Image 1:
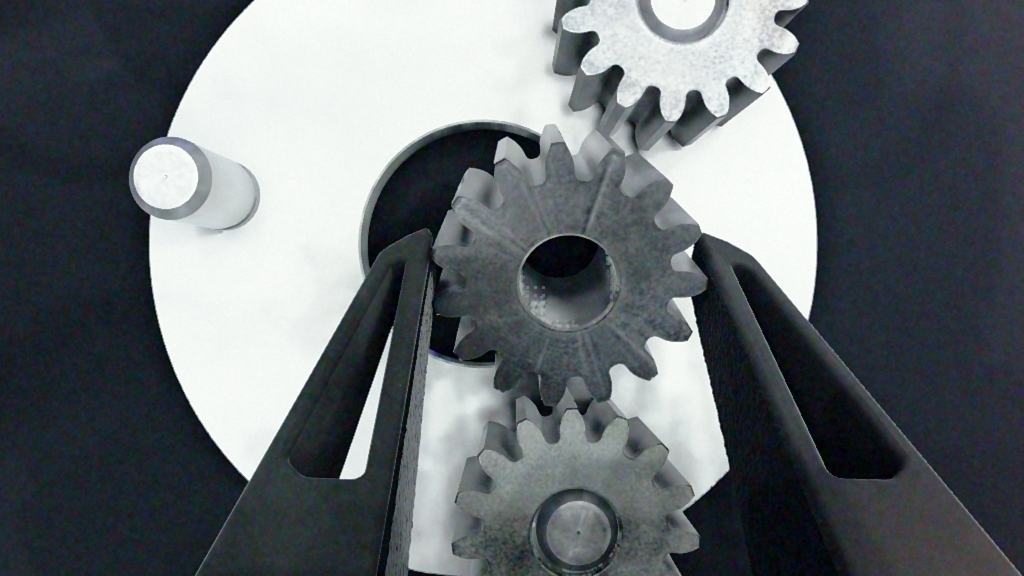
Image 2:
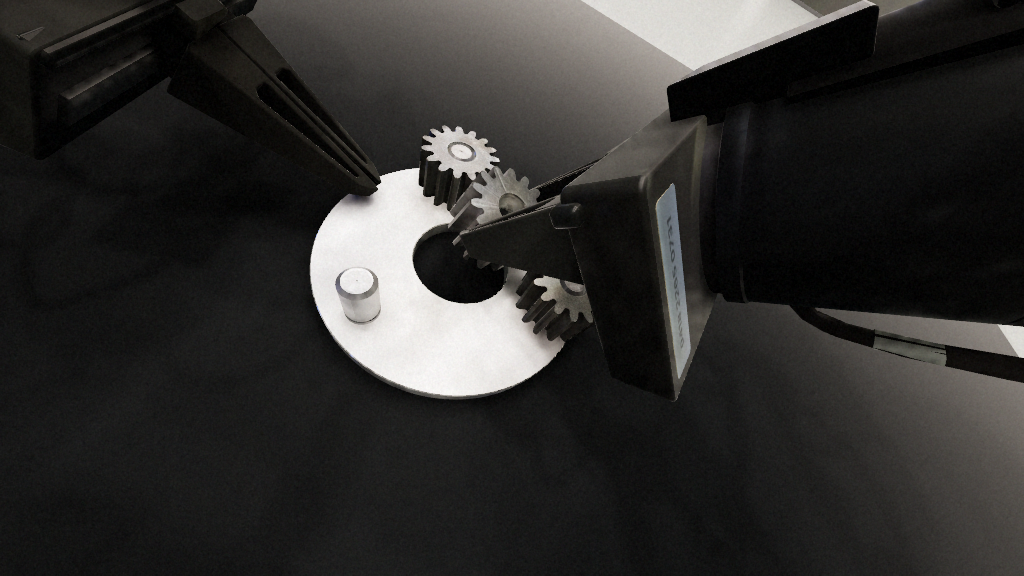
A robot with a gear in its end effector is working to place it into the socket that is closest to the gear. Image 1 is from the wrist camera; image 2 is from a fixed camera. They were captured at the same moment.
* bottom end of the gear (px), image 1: [558, 239]
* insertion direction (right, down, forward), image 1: [0.00, 0.00, 1.00]
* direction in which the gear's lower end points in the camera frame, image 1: [0.01, -0.32, 0.95]
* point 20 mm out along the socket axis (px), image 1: [477, 237]
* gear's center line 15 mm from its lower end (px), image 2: [501, 219]
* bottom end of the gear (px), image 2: [486, 231]
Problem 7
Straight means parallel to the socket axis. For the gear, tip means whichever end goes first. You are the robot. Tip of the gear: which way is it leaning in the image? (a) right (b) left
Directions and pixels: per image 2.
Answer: b
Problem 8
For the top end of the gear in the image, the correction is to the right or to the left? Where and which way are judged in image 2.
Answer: left
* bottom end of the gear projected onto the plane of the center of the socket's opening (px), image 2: [481, 246]
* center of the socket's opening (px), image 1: [482, 243]
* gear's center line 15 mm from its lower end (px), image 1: [563, 262]
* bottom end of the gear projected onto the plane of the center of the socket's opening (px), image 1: [555, 243]
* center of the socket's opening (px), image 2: [462, 260]
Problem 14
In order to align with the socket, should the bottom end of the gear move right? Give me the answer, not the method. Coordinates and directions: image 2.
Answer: no
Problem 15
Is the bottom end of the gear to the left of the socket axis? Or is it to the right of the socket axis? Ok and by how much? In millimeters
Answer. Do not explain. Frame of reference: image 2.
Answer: 7 mm right
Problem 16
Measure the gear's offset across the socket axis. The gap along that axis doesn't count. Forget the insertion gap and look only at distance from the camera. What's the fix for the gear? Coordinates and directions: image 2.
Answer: Move it toward the camera.
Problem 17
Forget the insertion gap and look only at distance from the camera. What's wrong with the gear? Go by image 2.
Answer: Too far from the camera.
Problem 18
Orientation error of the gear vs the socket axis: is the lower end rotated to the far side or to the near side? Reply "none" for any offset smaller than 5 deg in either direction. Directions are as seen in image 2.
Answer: far side
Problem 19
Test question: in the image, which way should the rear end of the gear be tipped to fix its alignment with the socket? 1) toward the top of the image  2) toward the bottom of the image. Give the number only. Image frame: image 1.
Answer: 1
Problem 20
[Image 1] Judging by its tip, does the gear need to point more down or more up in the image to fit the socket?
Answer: down
